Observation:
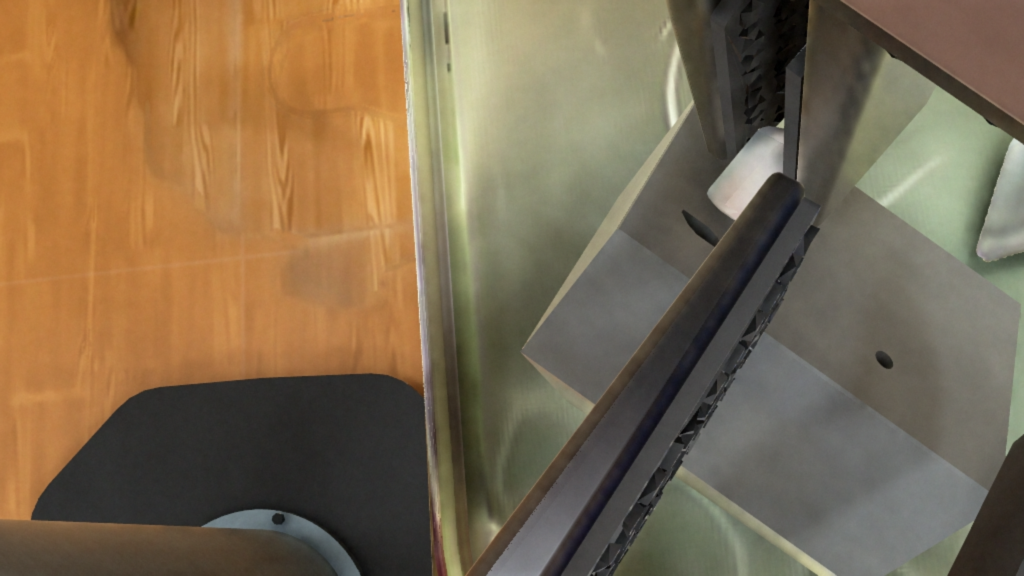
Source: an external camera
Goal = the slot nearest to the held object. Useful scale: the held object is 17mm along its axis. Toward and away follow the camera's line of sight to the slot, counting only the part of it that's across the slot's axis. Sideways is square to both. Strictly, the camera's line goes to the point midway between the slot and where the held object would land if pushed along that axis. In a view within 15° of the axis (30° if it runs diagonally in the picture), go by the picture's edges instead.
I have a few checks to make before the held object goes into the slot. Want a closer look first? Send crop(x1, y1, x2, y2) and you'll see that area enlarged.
crop(660, 130, 850, 320)
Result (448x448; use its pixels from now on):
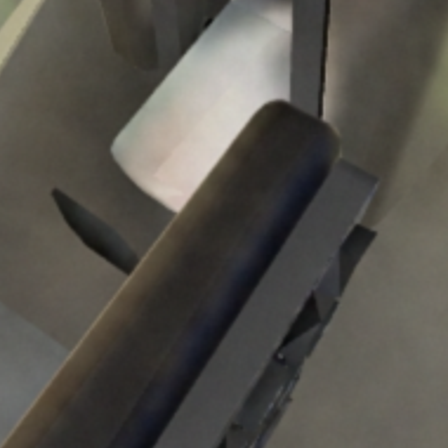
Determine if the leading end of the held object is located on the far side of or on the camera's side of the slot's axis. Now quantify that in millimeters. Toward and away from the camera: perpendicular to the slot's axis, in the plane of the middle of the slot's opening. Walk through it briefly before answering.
Leading end at (147,190), slot at (100,237)
Gap along the axis ≈ 3.7 mm
Pushed straight in, it lands at (114,228)
Its miss has a component of 16.3 px away from the camera
Scale that way ≈ 9.34 px/mm
Offset = 16.3 / 9.34 = 1.7 mm
=> Far side, 1.7 mm
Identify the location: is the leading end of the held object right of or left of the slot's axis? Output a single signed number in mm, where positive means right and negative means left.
+0.3
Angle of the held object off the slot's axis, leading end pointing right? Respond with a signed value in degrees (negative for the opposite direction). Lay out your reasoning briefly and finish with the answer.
Leading end at (147,190)
10 mm back along its center line: (239,81)
If it were straight, that would be at (241,83)
The difference has a component of 3.0 px left
At about 17.02 px/mm, that's 3.0 / 17.02 = 0.2 mm
Its tail end leans asin(0.2 / 10) = 1° that way, so its leading end points right
=> +1
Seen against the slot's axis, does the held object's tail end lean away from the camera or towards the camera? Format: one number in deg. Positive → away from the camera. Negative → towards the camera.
0
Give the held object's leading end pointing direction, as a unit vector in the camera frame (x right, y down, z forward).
[-0.41, 0.60, 0.69]
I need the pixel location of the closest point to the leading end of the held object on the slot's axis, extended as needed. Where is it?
(133,200)
